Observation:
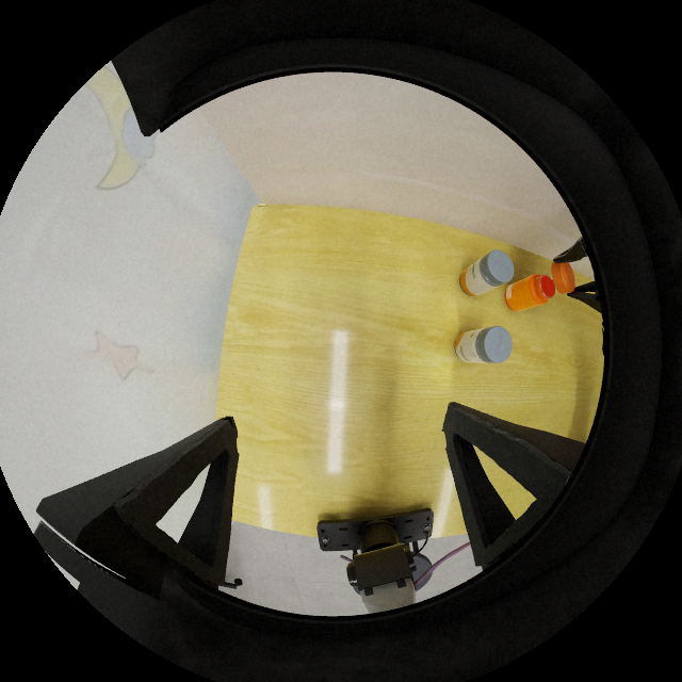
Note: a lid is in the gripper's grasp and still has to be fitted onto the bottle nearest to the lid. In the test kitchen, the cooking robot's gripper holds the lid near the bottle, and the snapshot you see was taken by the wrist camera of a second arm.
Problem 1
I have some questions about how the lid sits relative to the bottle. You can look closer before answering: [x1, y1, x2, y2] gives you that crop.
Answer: [510, 230, 620, 340]
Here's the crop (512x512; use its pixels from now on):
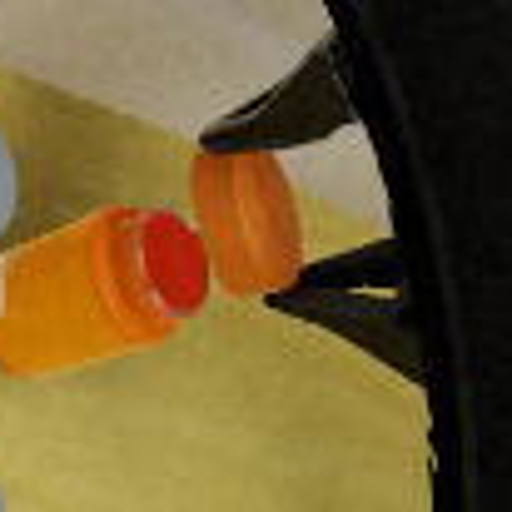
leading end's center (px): [226, 221]
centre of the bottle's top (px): [175, 261]
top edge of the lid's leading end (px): [204, 145]
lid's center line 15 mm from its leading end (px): [263, 212]
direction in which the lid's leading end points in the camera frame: [-0.22, 0.04, 0.97]
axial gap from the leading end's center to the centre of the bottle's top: 32 mm
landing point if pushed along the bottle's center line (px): [163, 245]
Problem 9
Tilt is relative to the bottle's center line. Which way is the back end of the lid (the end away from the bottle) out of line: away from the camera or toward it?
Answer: Away from the camera
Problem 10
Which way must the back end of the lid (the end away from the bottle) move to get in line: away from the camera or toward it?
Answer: Toward it
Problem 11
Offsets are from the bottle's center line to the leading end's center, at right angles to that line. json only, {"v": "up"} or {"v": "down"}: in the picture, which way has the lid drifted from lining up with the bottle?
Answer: {"v": "up"}
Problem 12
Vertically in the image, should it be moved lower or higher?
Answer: Lower
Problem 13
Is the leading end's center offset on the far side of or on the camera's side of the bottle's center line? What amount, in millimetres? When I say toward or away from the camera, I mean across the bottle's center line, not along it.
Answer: Hard to tell from this view: somewhere between 12 mm to the camera's side and 1 mm to the far side. A closer look or another angle would help.
